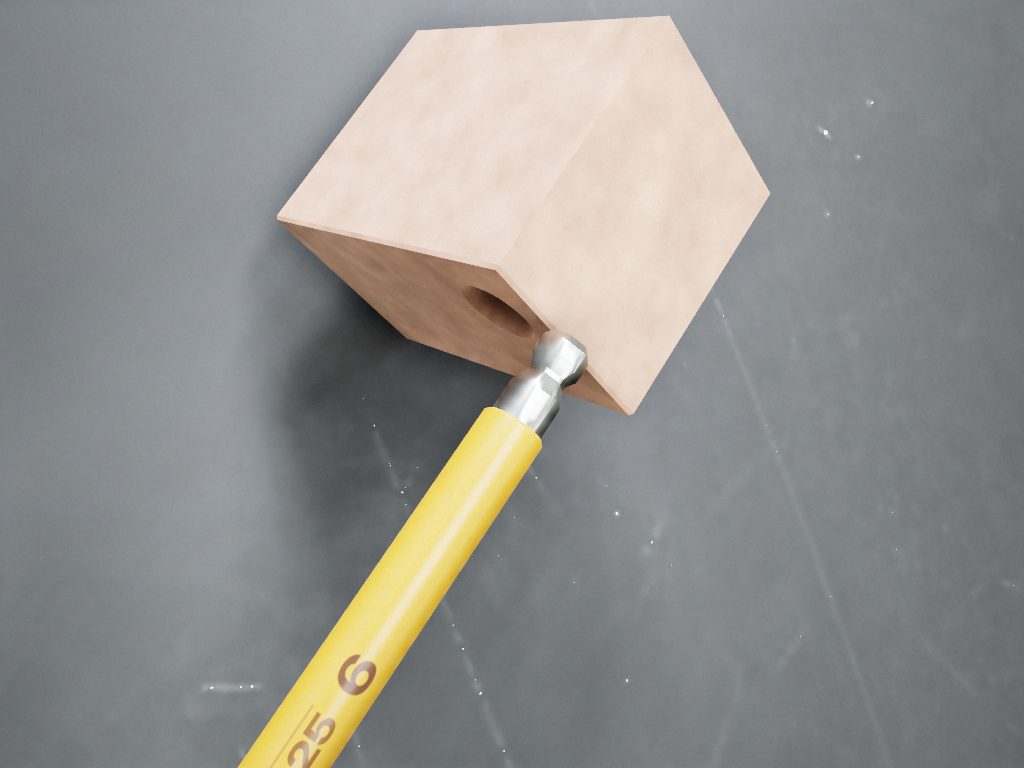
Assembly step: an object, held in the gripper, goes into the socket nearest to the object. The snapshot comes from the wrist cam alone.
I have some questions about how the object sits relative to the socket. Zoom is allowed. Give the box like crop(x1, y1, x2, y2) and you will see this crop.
crop(290, 230, 730, 670)
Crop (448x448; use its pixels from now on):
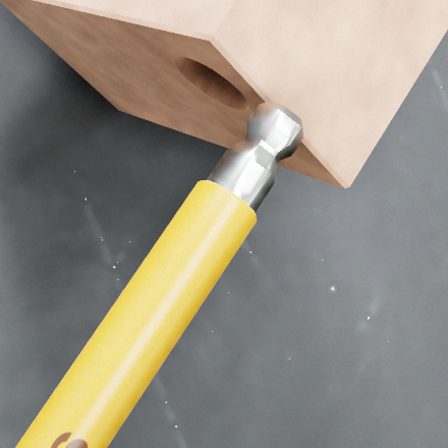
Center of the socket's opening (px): (211, 83)
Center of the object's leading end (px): (286, 114)
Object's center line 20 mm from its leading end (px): (185, 263)
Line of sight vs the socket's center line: 74 deg
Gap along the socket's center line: 0.7 mm
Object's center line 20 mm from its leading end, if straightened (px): (187, 266)
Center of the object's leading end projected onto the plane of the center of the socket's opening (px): (289, 109)
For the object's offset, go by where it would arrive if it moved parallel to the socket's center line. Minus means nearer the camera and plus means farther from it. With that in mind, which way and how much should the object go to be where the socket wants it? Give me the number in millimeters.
+9.0 mm
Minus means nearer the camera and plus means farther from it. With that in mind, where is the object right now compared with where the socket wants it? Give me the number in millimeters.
-9.0 mm
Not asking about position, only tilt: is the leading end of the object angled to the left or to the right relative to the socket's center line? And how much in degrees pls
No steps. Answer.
1 deg right
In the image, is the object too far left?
No
